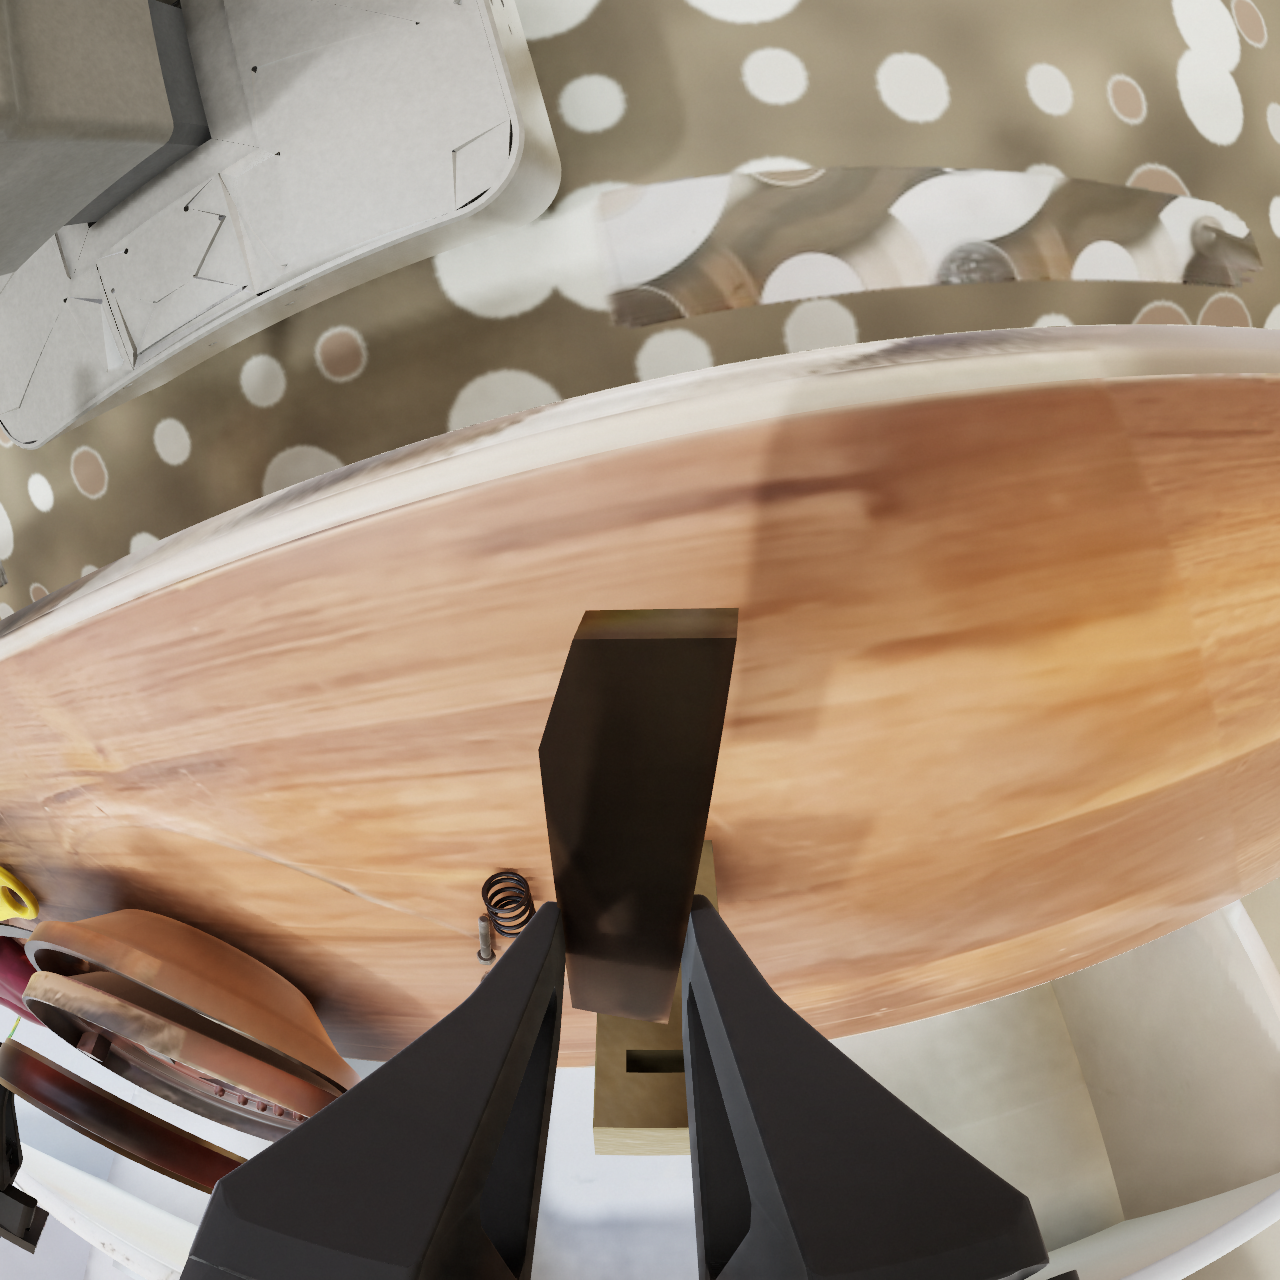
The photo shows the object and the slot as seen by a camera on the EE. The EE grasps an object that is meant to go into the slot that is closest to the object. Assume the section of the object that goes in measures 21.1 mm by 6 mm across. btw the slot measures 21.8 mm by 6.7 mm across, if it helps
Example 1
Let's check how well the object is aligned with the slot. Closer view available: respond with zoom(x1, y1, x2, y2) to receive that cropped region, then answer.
zoom(460, 800, 780, 1120)
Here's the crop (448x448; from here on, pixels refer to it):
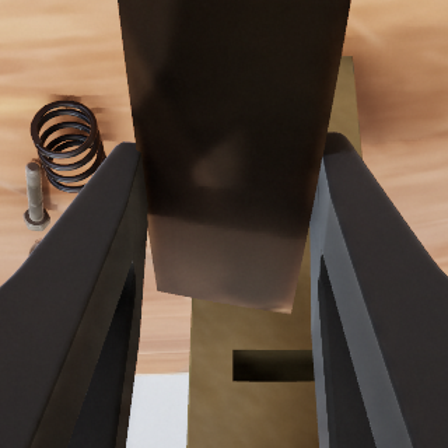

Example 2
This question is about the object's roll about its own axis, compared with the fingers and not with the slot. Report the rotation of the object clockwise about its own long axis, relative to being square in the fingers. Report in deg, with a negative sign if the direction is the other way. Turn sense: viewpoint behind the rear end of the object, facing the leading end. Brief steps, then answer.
Across its leading end, its midline runs from (161, 276) to (293, 297)
Square in the fingers, that would run from (160, 284) to (294, 288)
So it's rolled about 8° clockwise
Answer: 8

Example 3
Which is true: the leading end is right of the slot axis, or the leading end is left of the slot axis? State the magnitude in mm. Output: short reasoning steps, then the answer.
Leading end at (227, 287), slot at (291, 365)
Gap along the axis ≈ 34.4 mm
Pushed straight in, it lands at (222, 354)
Its miss has a component of 69.8 px left
Scale that way ≈ 5.41 px/mm
Offset = 69.8 / 5.41 = 12.9 mm
Answer: left, 12.9 mm

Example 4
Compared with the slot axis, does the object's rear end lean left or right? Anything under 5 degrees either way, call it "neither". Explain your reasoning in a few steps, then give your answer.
Leading end at (227, 287)
50 mm back along its center line: (233, 112)
If it were straight, that would be at (237, 116)
The difference has a component of 4.6 px left
At about 8.98 px/mm, that's 4.6 / 8.98 = 0.5 mm
Its rear end leans asin(0.5 / 50) = 1° that way, so its leading end points right
Answer: neither

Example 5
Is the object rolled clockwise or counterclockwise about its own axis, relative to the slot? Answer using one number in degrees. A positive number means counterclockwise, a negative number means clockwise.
-9
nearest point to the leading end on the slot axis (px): (309, 300)
